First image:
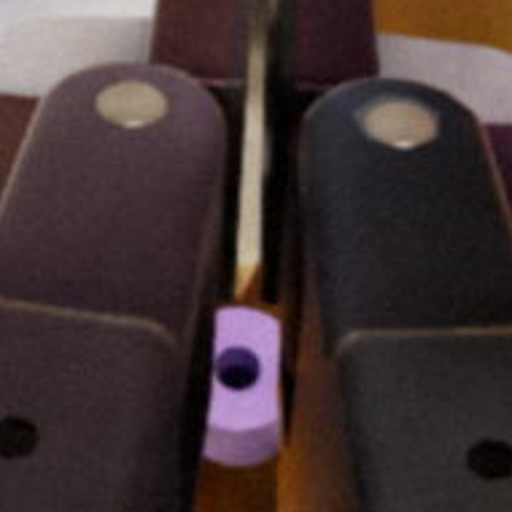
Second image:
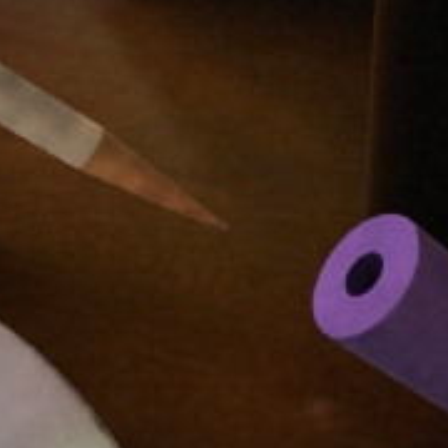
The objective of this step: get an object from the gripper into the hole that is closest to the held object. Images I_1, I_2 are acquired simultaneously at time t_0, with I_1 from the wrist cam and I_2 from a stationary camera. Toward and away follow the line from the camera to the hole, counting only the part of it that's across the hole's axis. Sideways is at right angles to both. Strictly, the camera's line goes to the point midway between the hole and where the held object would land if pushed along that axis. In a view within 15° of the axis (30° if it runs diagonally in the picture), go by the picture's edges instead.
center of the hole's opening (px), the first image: (237, 368)
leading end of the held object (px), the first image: (239, 295)
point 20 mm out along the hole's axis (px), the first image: (237, 339)
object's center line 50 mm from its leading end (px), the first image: (251, 154)
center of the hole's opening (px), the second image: (363, 274)
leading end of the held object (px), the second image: (228, 231)
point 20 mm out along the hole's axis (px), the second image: (262, 201)
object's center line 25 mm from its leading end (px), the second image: (57, 128)
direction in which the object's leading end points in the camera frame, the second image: [0.68, 0.45, 0.58]
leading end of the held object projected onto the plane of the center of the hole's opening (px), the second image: (329, 298)
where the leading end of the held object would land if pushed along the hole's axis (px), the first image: (239, 327)

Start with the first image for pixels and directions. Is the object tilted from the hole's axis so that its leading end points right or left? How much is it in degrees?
left, 1 degree

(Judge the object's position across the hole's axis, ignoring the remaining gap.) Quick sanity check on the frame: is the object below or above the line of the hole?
Above

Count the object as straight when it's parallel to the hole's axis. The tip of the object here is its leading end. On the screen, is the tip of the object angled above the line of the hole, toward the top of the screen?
No

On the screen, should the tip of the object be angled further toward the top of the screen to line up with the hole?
Yes

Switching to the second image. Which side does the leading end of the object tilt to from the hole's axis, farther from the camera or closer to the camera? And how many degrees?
closer, 3 degrees

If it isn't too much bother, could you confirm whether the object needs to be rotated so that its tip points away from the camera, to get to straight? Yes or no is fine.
Yes

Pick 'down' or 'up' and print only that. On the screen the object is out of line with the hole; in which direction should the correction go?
up

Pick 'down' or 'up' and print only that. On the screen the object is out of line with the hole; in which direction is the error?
down
